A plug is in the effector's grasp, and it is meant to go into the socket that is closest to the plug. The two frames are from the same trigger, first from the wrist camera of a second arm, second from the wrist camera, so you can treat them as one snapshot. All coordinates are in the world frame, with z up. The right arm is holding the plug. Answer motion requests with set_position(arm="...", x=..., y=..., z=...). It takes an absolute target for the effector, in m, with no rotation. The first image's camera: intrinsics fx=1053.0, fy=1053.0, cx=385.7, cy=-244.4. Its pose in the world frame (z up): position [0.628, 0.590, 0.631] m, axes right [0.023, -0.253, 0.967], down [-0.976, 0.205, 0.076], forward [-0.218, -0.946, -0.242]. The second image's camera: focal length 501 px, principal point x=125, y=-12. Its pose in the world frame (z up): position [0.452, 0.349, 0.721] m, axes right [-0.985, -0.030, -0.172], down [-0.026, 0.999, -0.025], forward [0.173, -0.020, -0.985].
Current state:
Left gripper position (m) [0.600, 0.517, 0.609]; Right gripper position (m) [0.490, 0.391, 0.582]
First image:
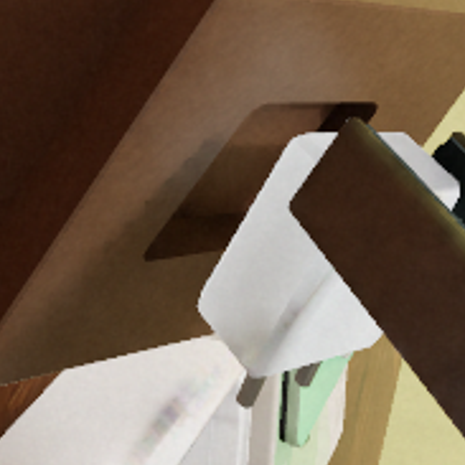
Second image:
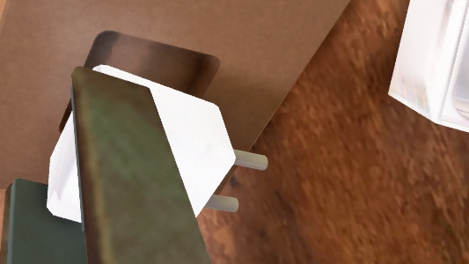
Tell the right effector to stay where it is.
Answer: set_position(arm="right", x=0.490, y=0.391, z=0.582)
